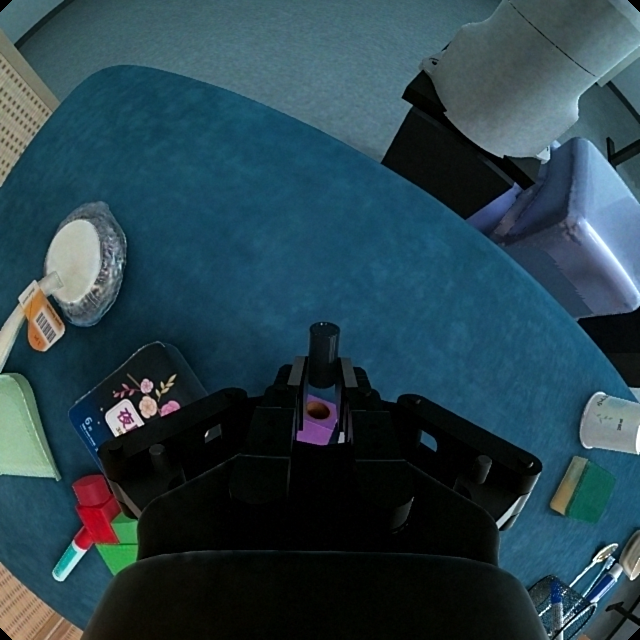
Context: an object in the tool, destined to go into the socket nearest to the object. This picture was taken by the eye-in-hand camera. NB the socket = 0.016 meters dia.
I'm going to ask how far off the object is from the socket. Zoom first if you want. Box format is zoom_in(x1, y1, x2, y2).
zoom_in(230, 300, 420, 490)
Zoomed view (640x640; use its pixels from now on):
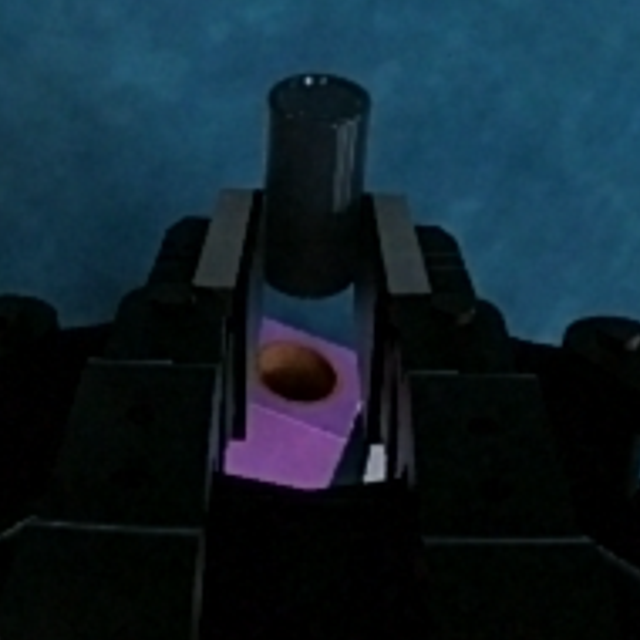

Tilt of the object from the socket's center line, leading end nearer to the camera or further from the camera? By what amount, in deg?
3° further

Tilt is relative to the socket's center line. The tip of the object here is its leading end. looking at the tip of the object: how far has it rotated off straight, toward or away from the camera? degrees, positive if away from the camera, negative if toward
+3°

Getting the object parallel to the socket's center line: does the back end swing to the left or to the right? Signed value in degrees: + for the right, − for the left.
11

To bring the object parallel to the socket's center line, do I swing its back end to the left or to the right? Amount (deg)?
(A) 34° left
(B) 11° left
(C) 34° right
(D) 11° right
D

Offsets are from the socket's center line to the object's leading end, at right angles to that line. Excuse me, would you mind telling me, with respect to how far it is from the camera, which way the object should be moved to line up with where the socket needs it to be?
Farther from the camera

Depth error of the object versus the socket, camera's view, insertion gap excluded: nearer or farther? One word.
nearer
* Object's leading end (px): [308, 269]
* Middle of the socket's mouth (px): [296, 372]
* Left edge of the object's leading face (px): [261, 261]
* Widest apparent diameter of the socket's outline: 83 px
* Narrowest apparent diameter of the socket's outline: 54 px
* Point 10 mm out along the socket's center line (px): [309, 334]
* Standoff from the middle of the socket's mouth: 36.1 mm
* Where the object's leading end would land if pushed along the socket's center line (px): [258, 422]
